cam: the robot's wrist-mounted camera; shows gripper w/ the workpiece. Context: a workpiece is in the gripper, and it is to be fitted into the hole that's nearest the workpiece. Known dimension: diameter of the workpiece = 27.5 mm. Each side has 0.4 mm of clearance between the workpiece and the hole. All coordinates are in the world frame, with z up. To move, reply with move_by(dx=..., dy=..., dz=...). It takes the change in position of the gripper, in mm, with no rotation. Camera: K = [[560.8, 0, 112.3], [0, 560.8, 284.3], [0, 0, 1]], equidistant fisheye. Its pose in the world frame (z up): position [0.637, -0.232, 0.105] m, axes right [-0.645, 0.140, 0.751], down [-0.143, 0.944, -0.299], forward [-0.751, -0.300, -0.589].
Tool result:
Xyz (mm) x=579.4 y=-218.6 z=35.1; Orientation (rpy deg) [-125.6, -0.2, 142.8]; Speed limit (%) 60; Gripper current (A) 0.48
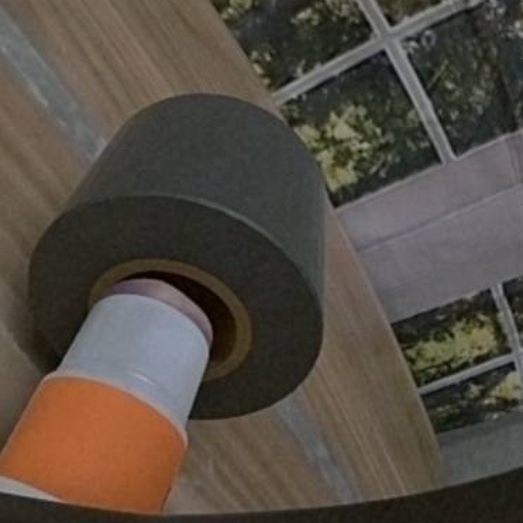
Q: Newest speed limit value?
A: 60%

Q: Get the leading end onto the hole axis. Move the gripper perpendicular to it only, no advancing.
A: move_by(dx=-2.9, dy=2.4, dz=-0.4)
